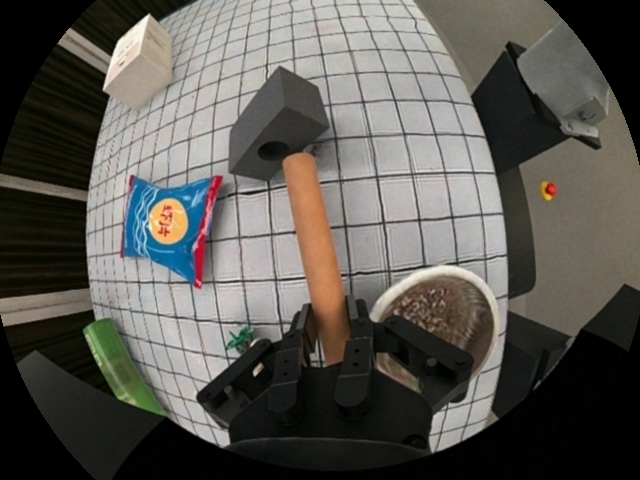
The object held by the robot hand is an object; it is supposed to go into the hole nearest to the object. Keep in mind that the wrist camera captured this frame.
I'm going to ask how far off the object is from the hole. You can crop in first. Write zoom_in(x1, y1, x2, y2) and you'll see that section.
zoom_in(210, 90, 390, 270)
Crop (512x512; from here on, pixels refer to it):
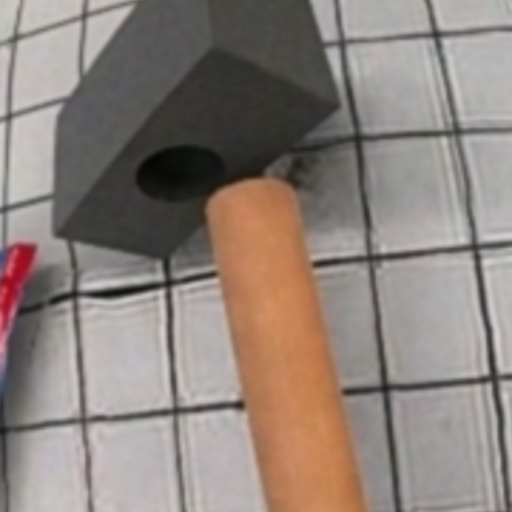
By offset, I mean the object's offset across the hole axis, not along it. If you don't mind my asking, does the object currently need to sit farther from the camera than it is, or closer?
closer
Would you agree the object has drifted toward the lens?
No
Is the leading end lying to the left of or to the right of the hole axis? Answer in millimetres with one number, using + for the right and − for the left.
19.0
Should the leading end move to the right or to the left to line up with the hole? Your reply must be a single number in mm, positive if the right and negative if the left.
-19.0
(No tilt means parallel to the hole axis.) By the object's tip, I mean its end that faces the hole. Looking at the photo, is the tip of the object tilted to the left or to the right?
To the left.
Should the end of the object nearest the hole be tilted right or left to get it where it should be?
right
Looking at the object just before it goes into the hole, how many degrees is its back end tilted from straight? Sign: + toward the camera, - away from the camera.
-8°
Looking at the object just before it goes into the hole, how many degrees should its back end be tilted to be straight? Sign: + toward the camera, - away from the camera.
+8°
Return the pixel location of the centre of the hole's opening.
(181, 175)
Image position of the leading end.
(249, 199)
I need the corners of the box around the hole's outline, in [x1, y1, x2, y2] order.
[135, 145, 226, 202]
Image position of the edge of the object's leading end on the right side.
(294, 192)
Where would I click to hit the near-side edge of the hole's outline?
(175, 146)
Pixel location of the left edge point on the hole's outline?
(135, 182)
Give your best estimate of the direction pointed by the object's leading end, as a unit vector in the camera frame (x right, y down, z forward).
[-0.22, -0.97, 0.10]
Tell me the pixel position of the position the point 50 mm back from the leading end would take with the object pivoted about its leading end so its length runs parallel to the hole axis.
(276, 355)
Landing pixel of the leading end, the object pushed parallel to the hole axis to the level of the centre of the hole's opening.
(245, 173)
